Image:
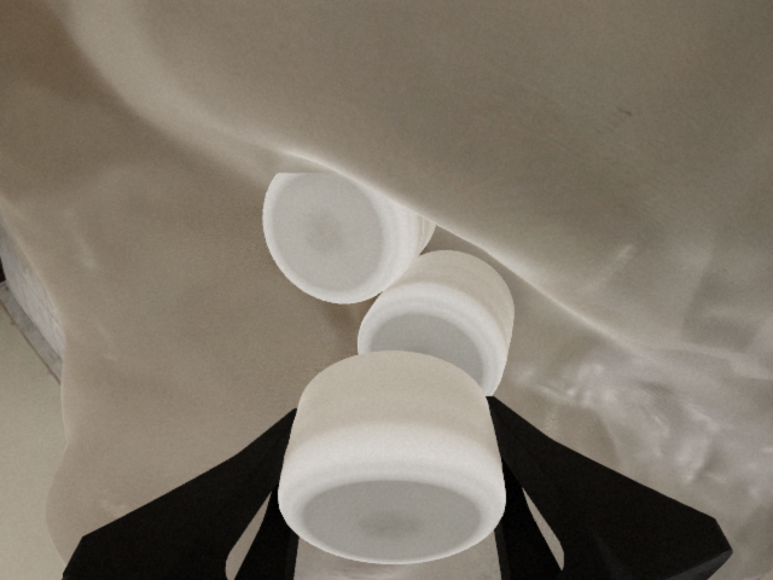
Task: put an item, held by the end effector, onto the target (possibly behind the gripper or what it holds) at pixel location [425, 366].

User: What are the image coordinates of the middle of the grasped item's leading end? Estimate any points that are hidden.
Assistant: [393, 426]

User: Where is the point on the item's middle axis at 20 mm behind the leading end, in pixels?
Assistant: [392, 485]

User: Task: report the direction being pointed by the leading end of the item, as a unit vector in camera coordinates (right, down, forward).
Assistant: [0.03, -0.47, 0.88]

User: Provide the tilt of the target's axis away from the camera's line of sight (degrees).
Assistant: 40.0

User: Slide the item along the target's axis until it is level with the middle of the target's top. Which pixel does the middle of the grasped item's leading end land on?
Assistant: [423, 364]

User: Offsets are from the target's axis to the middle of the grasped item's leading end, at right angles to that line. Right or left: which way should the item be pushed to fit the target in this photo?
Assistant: It should be pushed to the right.

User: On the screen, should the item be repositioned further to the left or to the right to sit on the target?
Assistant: It should be repositioned further to the right.

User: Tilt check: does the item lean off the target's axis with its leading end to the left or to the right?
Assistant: left

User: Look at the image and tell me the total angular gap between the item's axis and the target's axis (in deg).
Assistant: 19.0
